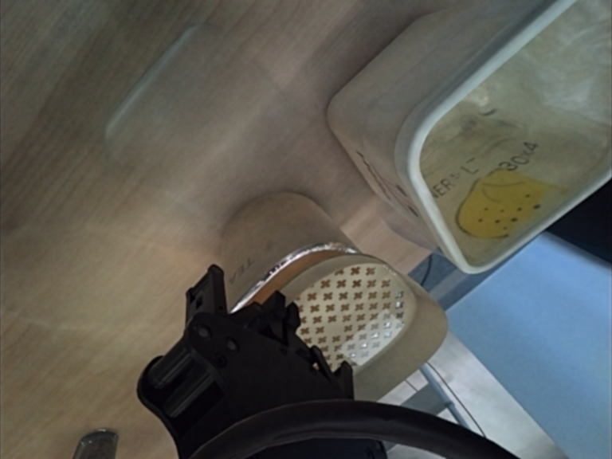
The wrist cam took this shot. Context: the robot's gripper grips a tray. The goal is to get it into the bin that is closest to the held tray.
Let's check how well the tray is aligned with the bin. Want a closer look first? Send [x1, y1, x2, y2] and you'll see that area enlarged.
[120, 79, 500, 459]
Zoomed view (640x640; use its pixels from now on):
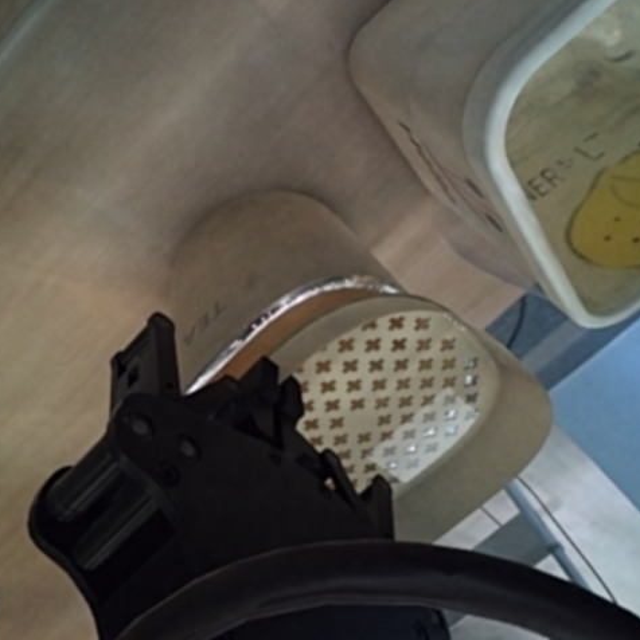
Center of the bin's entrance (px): [328, 419]
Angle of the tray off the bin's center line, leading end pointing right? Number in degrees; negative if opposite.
3
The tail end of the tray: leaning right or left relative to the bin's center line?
Left
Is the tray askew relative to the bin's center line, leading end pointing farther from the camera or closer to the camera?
Farther
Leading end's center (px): [359, 418]
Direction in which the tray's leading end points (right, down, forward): [-0.24, -0.47, 0.85]
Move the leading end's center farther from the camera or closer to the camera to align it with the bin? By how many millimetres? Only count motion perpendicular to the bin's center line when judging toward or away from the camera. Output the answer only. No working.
17 mm farther
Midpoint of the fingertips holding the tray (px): [263, 382]
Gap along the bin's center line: 19 mm
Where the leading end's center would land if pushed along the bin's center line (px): [343, 386]
